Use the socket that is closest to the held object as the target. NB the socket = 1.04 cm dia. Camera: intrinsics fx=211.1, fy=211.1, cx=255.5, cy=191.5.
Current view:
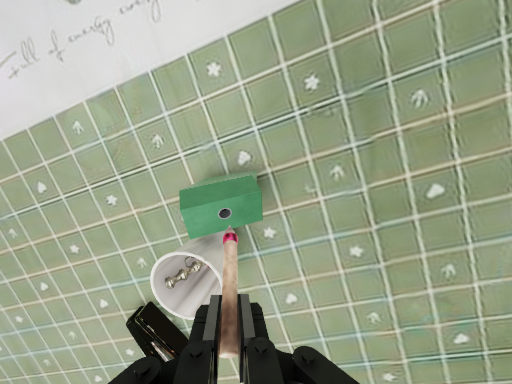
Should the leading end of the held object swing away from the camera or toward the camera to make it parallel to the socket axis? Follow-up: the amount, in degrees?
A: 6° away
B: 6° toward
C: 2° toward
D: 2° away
A

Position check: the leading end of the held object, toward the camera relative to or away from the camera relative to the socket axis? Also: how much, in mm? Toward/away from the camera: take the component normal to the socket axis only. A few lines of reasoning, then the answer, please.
Leading end at [229, 225], socket at [224, 213]
Gap along the axis ≈ 11.4 mm
Pushed straight in, it lands at [227, 217]
Its miss has a component of 4.3 px away from the camera
Scale that way ≈ 0.84 px/mm
Offset = 4.3 / 0.84 = 5.1 mm
Final answer: away, 5.1 mm

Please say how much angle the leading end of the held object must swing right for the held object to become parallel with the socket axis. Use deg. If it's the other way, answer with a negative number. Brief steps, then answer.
Leading end at [229, 225]
50 mm back along its center line: [229, 281]
If it were straight, that would be at [245, 273]
The difference has a component of 17.6 px left
At about 1.48 px/mm, that's 17.6 / 1.48 = 11.9 mm
Its rear end leans asin(11.9 / 50) = 14° that way, so its leading end points right
Final answer: -14
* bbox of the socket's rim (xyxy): [219, 208, 230, 218]
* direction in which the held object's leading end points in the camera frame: [-0.09, -0.66, 0.74]
